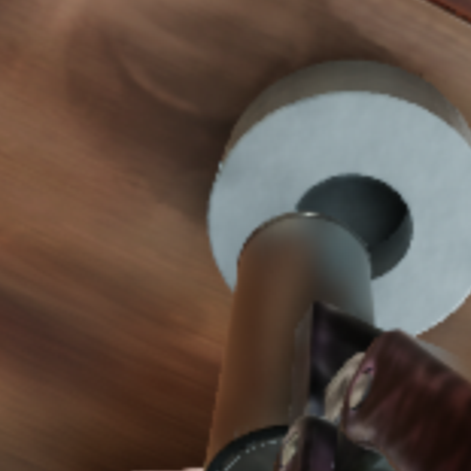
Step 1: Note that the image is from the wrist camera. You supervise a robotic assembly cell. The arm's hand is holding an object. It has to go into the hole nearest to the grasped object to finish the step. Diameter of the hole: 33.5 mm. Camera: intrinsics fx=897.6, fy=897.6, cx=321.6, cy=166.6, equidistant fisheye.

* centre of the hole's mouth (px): (351, 230)
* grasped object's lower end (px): (304, 271)
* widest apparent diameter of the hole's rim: 123 px
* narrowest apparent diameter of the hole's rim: 109 px
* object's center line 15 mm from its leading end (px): (303, 302)
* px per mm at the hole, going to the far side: 3.3
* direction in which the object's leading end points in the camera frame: [0.00, -0.38, 0.93]
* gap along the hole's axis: 28 mm
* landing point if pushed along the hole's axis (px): (309, 219)

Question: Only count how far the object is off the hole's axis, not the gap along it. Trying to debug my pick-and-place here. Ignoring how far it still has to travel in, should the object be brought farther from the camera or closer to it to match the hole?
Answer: Farther

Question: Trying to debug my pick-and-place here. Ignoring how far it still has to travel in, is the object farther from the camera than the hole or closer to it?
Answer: Closer

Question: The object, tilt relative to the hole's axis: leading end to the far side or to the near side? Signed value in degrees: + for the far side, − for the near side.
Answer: 1

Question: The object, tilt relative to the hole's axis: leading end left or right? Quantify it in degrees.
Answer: left, 2°

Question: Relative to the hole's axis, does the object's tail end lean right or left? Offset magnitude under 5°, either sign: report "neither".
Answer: neither

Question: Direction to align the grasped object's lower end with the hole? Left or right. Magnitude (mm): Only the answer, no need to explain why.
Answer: right, 12 mm
